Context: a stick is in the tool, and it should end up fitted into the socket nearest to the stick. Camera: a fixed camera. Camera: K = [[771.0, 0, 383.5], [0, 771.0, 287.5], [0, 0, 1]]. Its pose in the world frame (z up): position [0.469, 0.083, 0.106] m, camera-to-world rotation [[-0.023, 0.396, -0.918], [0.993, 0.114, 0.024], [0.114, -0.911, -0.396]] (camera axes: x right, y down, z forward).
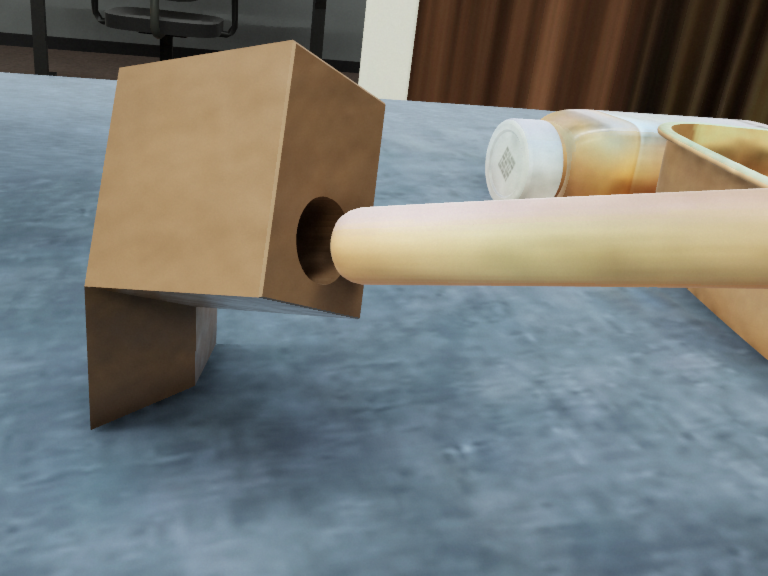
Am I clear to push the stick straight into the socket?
No. Shift the stick 1.1 mm toward the top of the picture and 4.4 mm to the near side. Then push it straight in.

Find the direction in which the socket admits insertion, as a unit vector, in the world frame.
[-0.48, -0.84, -0.27]

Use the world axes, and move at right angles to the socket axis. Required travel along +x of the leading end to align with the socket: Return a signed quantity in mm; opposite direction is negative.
+3.2

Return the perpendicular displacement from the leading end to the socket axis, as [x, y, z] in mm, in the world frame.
[3.2, -2.5, 2.0]

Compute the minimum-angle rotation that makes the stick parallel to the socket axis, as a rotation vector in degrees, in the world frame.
[-1, 1, -1]

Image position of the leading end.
(343, 246)

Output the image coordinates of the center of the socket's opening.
(324, 240)

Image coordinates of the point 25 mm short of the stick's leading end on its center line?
(457, 244)

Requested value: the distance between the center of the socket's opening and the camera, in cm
15.1 cm

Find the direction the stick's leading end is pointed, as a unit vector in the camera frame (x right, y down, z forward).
[-0.85, -0.02, 0.52]

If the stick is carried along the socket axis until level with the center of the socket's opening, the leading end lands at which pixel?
(337, 246)

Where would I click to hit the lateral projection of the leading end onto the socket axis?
(330, 240)

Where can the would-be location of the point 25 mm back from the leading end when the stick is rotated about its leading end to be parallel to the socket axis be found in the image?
(456, 248)

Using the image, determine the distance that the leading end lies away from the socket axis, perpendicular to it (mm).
4.6 mm
